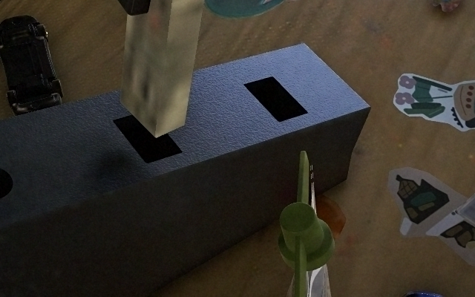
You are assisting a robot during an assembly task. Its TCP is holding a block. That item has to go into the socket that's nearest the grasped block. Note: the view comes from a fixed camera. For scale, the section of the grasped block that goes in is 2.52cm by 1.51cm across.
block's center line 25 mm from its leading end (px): (157, 66)
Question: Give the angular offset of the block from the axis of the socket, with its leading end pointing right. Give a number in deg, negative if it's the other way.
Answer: 4
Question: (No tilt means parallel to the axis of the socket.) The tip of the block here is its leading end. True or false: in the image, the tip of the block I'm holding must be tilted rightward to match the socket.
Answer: False
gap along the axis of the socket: 13 mm
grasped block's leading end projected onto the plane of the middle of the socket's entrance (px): (147, 136)
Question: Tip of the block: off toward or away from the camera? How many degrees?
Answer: Away, 3°
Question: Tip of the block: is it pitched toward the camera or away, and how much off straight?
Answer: Away, 3°
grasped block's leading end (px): (152, 113)
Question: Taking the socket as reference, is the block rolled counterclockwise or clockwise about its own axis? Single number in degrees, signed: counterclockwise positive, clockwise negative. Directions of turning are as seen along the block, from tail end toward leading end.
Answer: 5
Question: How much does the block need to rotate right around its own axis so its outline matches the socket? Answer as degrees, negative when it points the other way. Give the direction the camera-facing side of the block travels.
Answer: -5
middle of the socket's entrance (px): (147, 136)
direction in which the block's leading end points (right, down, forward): [-0.15, 0.70, 0.70]
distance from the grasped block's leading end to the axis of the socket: 0 mm
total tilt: 5°
